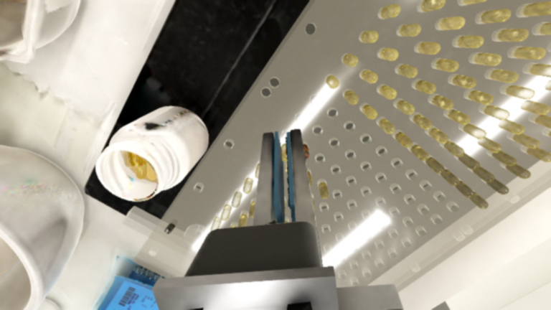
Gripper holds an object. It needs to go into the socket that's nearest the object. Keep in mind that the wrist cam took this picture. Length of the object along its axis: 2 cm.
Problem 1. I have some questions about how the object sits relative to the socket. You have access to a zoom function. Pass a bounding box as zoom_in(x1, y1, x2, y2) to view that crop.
zoom_in(230, 110, 330, 210)
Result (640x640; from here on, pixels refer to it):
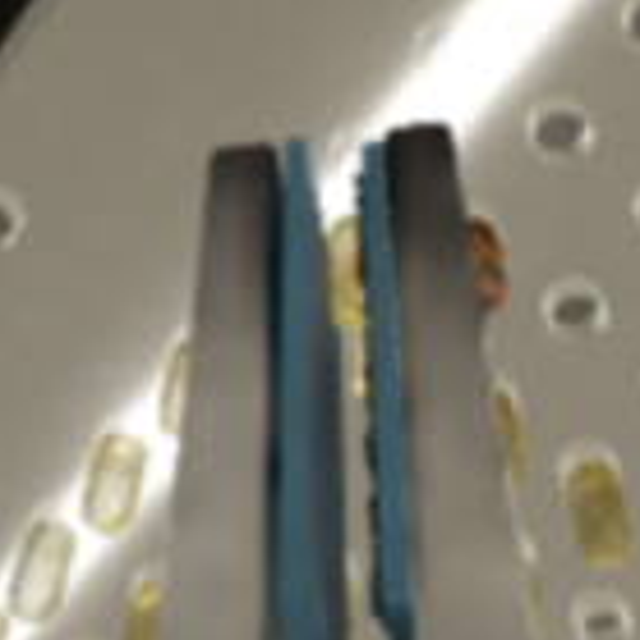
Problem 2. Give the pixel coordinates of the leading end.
[355, 232]
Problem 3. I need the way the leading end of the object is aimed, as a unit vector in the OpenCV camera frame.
[0.05, -0.40, 0.92]
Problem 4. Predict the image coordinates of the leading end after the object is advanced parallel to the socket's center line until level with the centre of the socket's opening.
[356, 186]
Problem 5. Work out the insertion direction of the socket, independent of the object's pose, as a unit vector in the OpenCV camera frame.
[0.05, -0.42, 0.91]
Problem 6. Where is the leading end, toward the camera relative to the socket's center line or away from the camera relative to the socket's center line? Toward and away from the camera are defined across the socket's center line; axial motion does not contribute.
away
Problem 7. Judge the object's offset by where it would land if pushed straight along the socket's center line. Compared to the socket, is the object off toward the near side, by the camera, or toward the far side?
Toward the far side, 2 mm.
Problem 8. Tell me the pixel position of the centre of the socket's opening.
[359, 165]
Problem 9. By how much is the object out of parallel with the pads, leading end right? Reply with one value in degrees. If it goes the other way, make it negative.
0
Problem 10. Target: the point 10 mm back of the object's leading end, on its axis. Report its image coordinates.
[353, 269]
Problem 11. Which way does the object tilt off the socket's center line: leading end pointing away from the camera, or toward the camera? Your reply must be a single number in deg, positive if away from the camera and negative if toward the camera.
+2
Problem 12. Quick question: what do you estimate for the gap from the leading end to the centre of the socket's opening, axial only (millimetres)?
13
